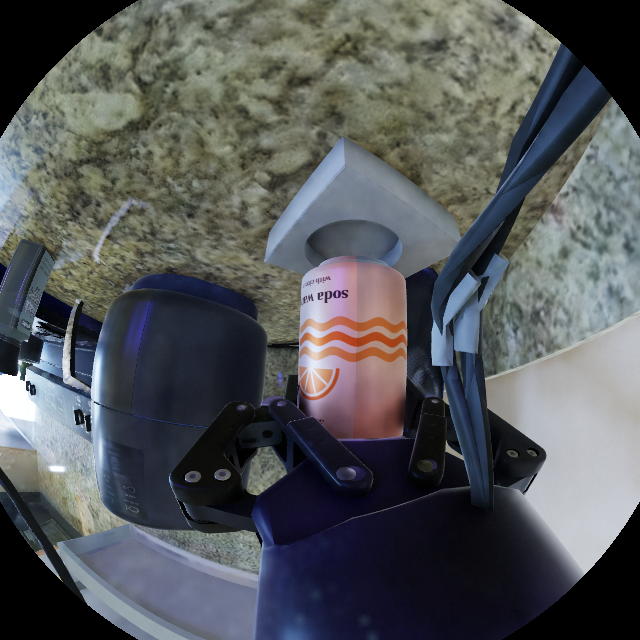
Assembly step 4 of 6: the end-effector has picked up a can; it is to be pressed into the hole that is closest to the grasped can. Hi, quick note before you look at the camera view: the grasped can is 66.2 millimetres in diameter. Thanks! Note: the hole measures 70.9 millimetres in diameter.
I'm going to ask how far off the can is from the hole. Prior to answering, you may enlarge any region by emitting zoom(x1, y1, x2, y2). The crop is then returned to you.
zoom(210, 190, 600, 580)
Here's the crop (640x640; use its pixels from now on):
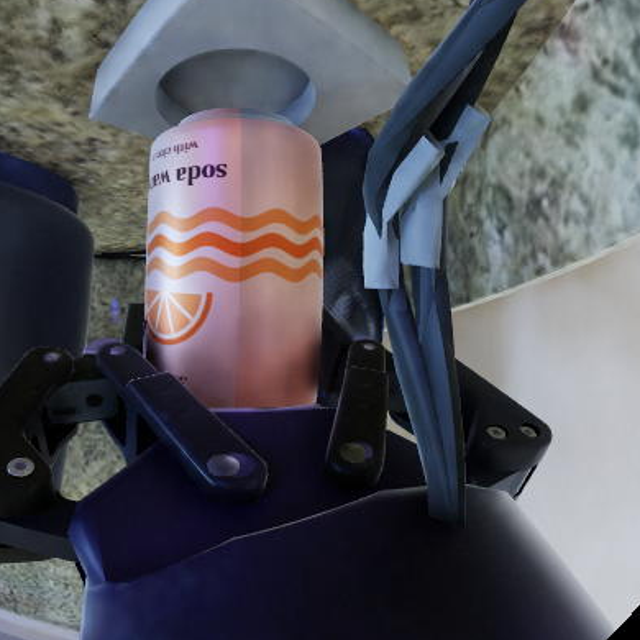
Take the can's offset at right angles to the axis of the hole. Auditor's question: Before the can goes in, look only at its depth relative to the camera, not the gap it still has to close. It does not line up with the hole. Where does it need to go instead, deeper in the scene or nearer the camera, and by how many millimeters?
Deeper in the scene, 10.1 mm
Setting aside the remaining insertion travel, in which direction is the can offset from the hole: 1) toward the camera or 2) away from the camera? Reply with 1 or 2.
1
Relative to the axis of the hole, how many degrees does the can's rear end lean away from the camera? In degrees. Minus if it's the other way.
13
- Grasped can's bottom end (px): [235, 128]
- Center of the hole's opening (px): [235, 103]
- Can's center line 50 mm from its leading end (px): [234, 256]
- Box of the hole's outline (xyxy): [154, 48, 315, 143]
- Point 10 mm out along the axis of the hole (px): [235, 122]
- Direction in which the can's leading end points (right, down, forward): [0.03, -0.99, 0.13]
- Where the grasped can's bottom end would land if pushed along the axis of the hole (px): [234, 89]
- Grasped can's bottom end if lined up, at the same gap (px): [236, 141]
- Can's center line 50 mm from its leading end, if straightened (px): [237, 251]
